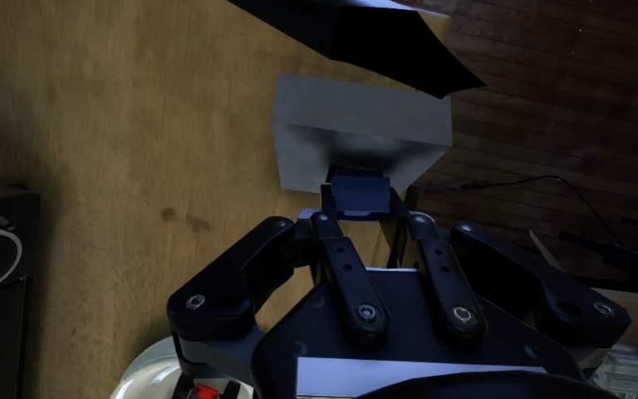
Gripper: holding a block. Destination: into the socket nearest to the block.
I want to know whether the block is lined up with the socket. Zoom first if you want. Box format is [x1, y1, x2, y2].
[310, 120, 440, 250]
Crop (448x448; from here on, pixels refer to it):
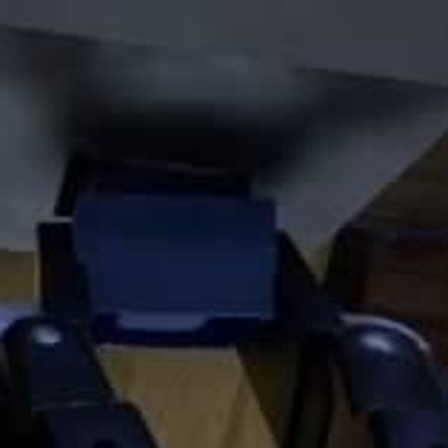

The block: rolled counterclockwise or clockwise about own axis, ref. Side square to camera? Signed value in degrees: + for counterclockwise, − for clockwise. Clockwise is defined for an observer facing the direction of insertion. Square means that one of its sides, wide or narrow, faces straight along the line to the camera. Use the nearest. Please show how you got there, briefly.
Across its leading end, its midline runs from (85, 195) to (237, 200)
Square to the camera, that would run from (85, 199) to (238, 196)
So it's rolled about 9° clockwise
=> -9

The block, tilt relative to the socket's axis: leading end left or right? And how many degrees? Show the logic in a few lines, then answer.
Leading end at (161, 198)
20 mm back along its center line: (162, 310)
If it were straight, that would be at (153, 307)
The difference has a component of 9.1 px right
At about 5.98 px/mm, that's 9.1 / 5.98 = 1.5 mm
Its back end leans asin(1.5 / 20) = 4° that way, so its leading end points left
=> 4 degrees left

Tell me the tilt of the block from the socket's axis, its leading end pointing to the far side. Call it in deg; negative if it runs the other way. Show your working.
If it were straight, the block would be seen about 67° from end-on
It's seen about 71° from end-on
Its back end leans 71 - 67 = 4° to the far side, so its leading end points to the near side
=> -4

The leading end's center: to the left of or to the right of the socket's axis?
Right

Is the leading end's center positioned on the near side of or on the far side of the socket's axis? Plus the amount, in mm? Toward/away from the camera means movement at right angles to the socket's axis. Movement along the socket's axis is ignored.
15.0 mm to the near side

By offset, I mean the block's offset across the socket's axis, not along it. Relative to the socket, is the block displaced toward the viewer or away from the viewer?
Toward the viewer

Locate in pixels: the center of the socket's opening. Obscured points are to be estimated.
(145, 196)

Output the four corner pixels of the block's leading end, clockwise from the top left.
(91, 169), (255, 174), (221, 222), (80, 218)

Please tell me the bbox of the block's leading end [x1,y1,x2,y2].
[80, 169, 255, 222]

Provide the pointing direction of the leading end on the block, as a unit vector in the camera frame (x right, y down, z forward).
[0.03, -0.97, 0.25]

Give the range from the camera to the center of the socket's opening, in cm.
18.8 cm

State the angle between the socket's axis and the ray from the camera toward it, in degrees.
67

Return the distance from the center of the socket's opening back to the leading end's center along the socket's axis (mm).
6.6

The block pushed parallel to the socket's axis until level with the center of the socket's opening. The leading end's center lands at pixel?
(163, 163)
